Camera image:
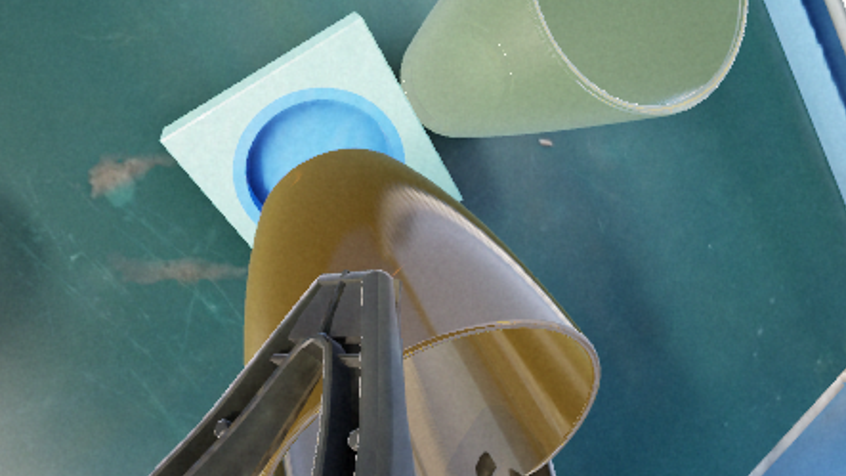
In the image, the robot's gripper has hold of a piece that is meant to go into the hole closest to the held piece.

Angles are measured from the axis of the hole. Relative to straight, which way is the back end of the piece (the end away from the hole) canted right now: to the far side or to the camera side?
Far side
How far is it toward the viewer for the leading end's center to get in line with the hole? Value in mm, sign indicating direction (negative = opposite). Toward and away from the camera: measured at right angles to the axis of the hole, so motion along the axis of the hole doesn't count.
-10.9
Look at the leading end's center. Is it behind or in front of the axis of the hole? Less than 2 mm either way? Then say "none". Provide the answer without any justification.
In front
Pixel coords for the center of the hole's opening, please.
[322, 172]
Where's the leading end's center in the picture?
[341, 215]
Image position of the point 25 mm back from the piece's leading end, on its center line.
[366, 271]
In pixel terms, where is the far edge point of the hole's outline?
[347, 232]
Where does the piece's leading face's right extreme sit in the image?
[415, 185]
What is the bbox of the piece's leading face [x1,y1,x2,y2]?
[258, 145, 417, 276]
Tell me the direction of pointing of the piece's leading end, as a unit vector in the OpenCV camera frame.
[-0.38, -0.59, 0.71]
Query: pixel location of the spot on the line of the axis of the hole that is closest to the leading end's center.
[352, 245]
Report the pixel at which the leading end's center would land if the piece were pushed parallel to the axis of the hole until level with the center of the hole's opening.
[313, 147]
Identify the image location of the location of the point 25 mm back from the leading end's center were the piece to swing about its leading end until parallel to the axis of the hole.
[358, 256]
